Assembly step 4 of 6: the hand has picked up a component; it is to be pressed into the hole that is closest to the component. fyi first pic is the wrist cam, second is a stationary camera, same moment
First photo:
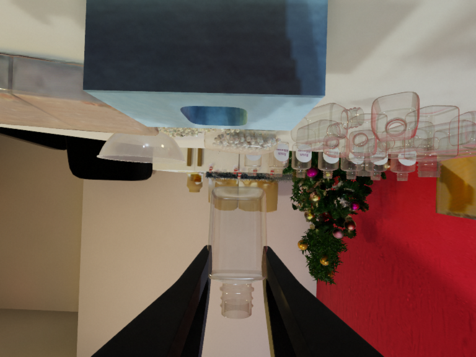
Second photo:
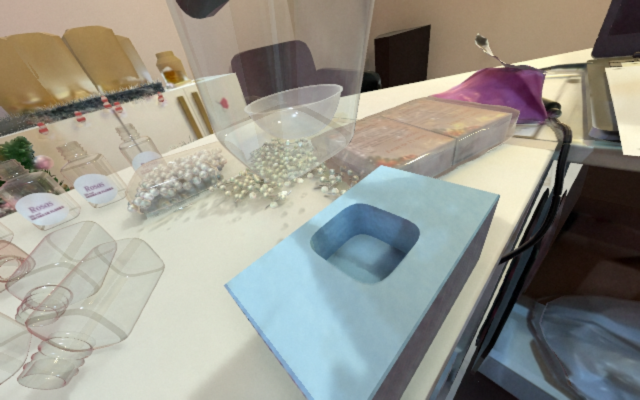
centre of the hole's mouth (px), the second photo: [363, 235]
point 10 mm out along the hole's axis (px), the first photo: [215, 137]
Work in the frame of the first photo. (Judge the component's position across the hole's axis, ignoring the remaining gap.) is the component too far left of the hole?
no
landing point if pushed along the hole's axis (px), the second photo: [313, 240]
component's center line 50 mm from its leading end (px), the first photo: [236, 292]
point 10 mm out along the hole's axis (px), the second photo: [360, 213]
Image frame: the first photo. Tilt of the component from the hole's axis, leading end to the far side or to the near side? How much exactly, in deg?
far side, 18°
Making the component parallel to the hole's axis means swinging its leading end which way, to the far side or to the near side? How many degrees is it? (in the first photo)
near side, 18°
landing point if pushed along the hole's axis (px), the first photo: [240, 124]
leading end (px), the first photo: [238, 192]
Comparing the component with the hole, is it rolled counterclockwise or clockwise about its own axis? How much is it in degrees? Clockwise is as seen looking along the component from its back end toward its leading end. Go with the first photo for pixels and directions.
0°
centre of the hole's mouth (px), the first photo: [216, 117]
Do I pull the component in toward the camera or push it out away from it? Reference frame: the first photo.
Pull it in toward the camera, 12 mm.
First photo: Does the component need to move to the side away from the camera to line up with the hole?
No
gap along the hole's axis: 38 mm
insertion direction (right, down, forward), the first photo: [0.03, -1.00, 0.01]
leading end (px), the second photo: [286, 141]
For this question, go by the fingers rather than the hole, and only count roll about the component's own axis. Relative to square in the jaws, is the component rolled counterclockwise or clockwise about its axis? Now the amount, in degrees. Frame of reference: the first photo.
counterclockwise, 1°
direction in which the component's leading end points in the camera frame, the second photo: [-0.03, 0.65, 0.76]
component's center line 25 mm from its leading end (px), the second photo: [274, 26]
